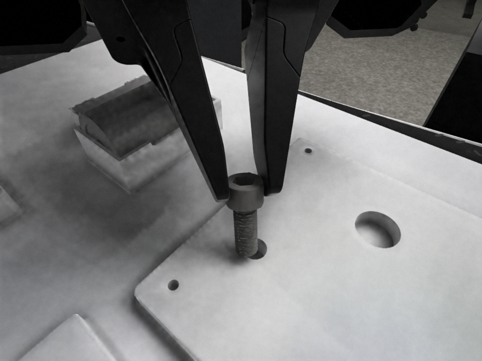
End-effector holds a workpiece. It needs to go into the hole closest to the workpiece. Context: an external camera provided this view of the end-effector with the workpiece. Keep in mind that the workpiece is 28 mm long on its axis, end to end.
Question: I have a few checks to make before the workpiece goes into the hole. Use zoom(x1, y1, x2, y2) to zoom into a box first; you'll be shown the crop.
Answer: zoom(190, 150, 320, 280)
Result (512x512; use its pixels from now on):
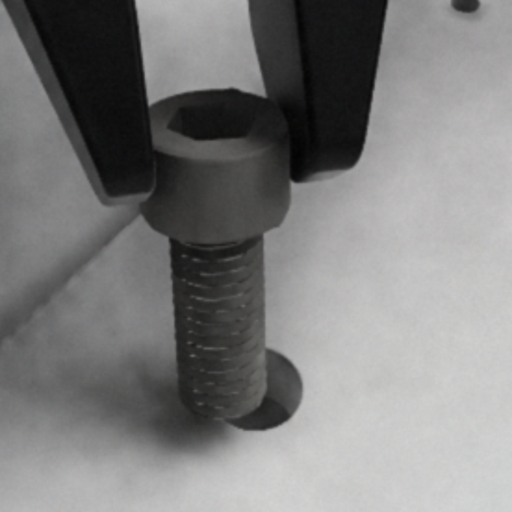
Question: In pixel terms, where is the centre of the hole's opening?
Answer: (254, 387)
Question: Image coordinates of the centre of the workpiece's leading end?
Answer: (222, 392)
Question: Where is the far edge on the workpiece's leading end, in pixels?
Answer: (225, 364)
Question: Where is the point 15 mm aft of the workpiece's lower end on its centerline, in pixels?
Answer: (217, 257)
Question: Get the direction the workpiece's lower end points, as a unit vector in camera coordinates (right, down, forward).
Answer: [0.04, 0.89, 0.45]
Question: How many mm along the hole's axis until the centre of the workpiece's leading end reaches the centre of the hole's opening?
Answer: 3 mm
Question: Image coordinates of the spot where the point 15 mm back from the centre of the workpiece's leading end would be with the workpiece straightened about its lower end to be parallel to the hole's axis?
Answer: (224, 300)
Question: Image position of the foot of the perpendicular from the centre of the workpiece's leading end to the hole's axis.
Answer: (255, 369)
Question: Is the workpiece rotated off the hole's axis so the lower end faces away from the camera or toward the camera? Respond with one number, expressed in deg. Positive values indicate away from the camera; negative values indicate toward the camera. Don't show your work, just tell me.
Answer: -20
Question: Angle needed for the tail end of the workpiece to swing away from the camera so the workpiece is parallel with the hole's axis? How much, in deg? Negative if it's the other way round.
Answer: -20
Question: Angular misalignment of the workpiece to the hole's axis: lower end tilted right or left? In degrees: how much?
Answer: right, 3 degrees
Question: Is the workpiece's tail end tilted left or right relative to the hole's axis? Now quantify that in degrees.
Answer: left, 3 degrees
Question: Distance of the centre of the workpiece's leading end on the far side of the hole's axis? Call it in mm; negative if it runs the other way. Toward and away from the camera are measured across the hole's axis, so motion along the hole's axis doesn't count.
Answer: -3
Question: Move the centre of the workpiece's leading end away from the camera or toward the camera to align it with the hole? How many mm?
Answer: away, 3 mm
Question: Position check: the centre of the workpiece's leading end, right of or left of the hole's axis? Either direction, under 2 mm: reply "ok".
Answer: left
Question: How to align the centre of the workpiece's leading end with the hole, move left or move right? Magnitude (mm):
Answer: right, 3 mm
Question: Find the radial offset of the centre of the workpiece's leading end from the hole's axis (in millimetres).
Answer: 4 mm
